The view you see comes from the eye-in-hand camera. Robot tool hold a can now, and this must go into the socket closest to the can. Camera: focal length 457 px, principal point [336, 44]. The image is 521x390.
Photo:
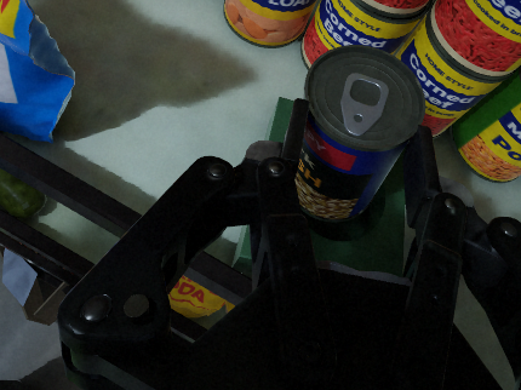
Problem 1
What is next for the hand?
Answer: Swing the can's rear end 6 degrees to the right and 4 degrees toward the bottom of the picture, pivoting on its leading end. Shift the can 6 mm to the right and 6 mm toward the bottom of the picture. Then push it straight in.

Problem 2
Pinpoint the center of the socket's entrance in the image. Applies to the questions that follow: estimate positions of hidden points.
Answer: [339, 189]

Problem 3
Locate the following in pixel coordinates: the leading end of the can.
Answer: [331, 174]

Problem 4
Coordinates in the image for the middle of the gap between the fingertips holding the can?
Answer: [358, 124]

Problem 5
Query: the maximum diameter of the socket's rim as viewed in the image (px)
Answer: 102 px

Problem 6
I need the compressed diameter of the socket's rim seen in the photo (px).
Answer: 91 px

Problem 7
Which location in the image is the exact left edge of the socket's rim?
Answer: [291, 184]

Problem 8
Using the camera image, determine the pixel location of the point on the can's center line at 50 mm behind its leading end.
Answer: [350, 129]

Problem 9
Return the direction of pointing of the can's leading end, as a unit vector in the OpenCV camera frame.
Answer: [-0.19, 0.64, 0.74]

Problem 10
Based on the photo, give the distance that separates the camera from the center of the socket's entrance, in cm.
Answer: 27.1 cm

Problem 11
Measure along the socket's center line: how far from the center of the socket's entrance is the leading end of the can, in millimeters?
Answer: 5 mm

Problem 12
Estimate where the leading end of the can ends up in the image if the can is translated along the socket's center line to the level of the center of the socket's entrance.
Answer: [328, 177]

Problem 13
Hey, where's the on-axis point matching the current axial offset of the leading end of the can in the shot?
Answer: [342, 186]
